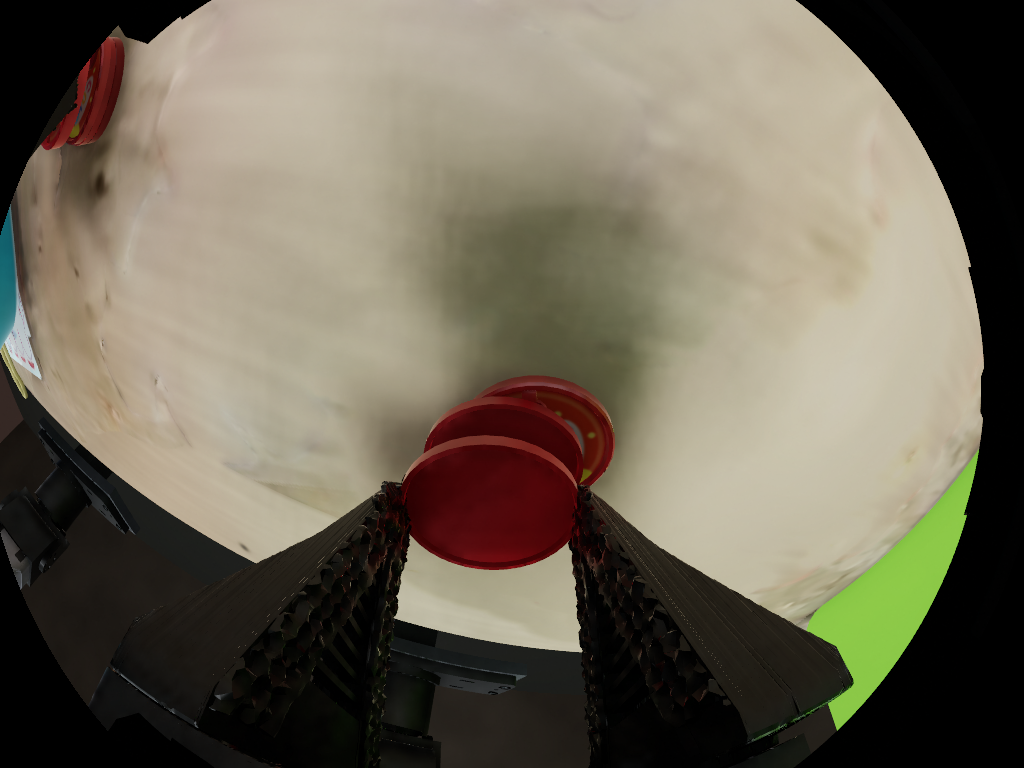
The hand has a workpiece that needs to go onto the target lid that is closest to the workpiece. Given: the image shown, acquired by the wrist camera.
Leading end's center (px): (489, 507)
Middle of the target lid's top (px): (502, 470)
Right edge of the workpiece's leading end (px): (577, 512)
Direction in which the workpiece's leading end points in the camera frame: [-0.01, -0.45, 0.90]
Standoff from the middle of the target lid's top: 15.3 mm
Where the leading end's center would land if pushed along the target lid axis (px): (495, 469)

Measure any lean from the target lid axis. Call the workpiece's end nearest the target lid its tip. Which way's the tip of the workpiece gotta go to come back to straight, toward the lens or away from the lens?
Toward

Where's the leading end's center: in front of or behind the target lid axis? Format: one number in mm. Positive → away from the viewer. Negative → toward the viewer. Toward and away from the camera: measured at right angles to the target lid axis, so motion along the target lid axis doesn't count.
-0.1

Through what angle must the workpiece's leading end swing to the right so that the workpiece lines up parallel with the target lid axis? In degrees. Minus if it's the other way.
3
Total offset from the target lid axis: 2.2 mm
